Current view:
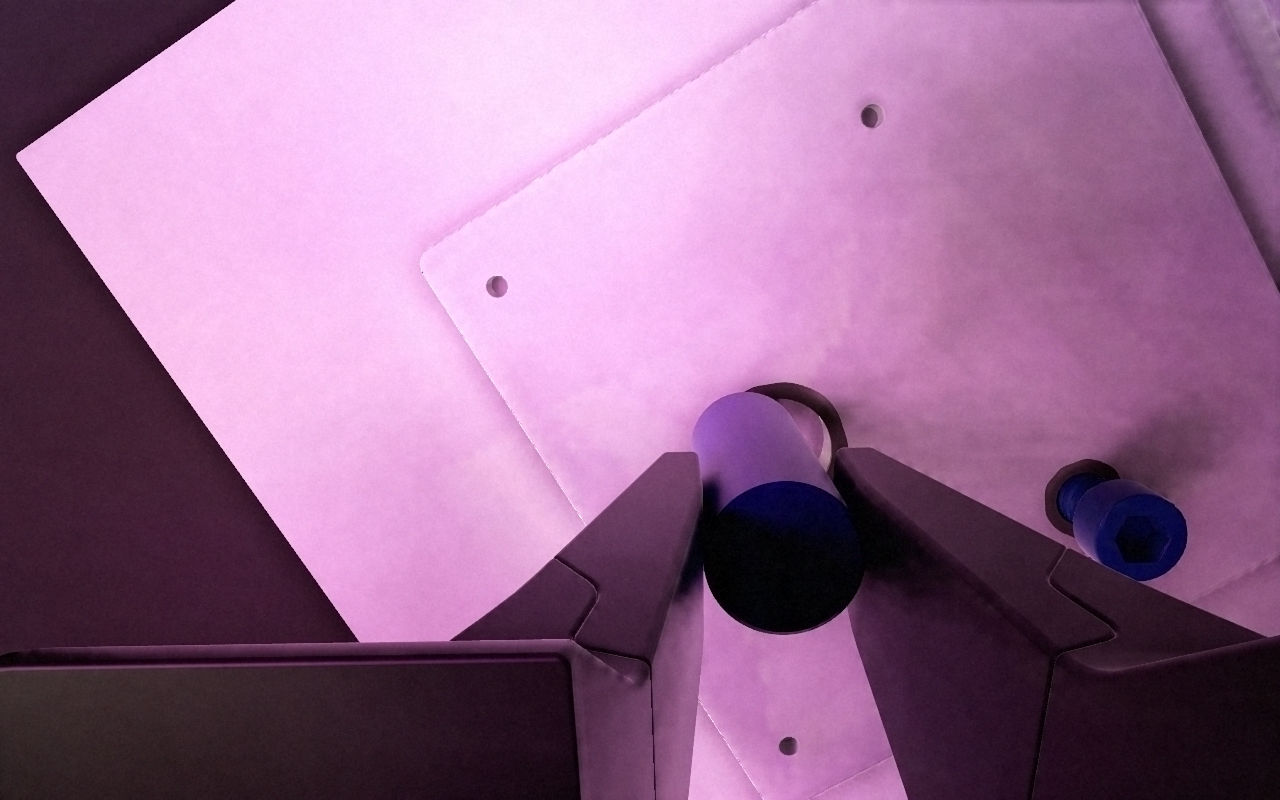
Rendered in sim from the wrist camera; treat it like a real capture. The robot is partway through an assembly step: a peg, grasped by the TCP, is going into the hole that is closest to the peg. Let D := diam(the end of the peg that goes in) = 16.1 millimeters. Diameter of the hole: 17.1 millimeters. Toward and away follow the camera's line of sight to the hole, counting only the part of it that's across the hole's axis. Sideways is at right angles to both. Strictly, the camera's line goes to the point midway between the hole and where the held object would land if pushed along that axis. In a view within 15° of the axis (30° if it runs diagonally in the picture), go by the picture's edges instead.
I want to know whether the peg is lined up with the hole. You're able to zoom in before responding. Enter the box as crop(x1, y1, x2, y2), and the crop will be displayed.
crop(580, 330, 880, 630)
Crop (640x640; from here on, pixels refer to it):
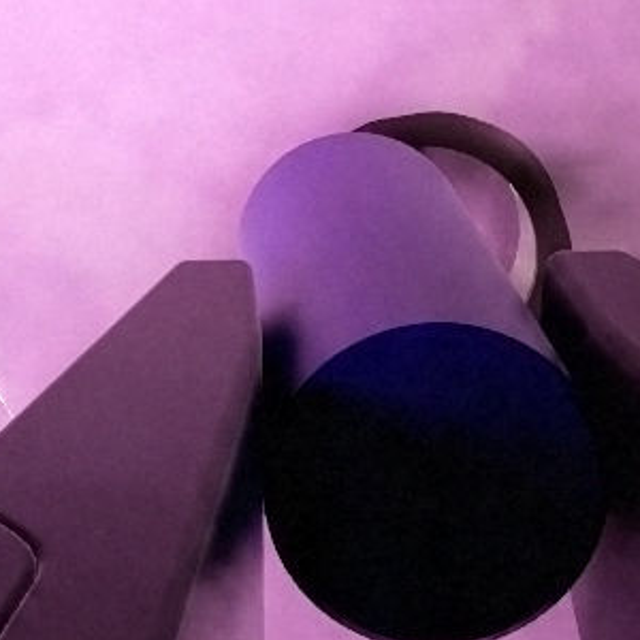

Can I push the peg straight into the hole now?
Not yet. Shift the peg 4.2 mm to the right and 5.0 mm further from the camera. Then guide it straight in.
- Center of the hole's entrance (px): (421, 259)
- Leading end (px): (351, 243)
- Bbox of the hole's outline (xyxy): [306, 147, 536, 369]
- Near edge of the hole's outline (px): (379, 154)
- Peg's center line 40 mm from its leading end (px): (417, 427)
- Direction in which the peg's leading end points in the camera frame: [0.02, -0.19, 0.98]
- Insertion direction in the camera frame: [0.03, -0.20, 0.98]
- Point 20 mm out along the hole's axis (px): (457, 338)
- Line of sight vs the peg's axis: 14°
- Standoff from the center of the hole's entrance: 7.2 mm
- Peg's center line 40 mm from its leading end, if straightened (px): (415, 435)
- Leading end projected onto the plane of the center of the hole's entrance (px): (343, 219)
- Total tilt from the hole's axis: 1°
